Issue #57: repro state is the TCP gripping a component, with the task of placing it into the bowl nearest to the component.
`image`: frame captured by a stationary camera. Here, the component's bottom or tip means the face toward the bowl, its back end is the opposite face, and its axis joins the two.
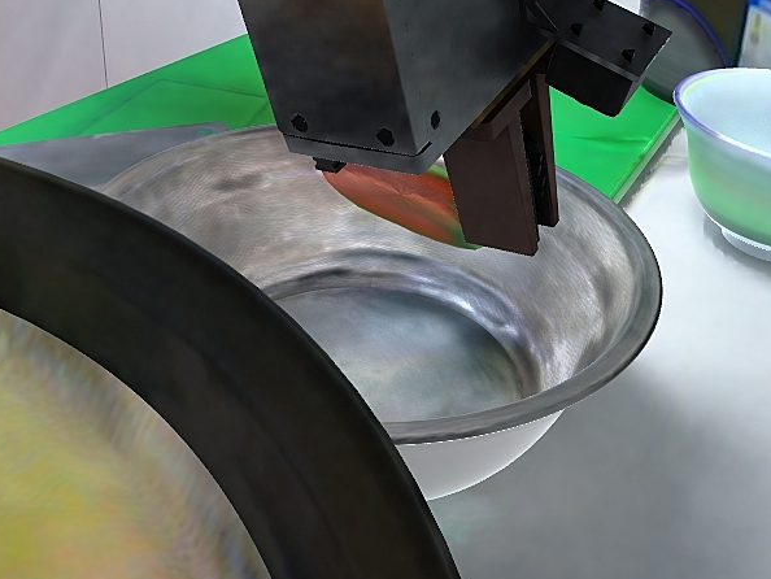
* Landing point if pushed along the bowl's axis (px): (400, 234)
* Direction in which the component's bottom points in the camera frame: [-0.20, 0.85, 0.49]
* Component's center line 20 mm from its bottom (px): (411, 178)
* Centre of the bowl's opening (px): (366, 239)
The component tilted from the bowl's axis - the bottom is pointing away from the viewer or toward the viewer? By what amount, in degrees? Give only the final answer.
Away, 1 deg
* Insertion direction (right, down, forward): [-0.09, 0.87, 0.48]
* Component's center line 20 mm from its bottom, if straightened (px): (405, 177)
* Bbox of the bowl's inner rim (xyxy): [79, 129, 635, 418]
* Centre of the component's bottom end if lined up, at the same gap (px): (367, 229)
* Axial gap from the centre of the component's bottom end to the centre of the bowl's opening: 4 mm
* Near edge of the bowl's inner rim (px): (348, 420)
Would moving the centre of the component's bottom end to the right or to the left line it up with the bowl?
Left
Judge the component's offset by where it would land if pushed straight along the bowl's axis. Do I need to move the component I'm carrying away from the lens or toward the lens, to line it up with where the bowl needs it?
I need to move it toward the lens.
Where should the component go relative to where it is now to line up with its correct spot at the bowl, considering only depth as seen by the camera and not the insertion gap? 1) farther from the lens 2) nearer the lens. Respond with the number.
2
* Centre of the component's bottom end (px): (401, 225)
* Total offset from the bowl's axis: 14 mm
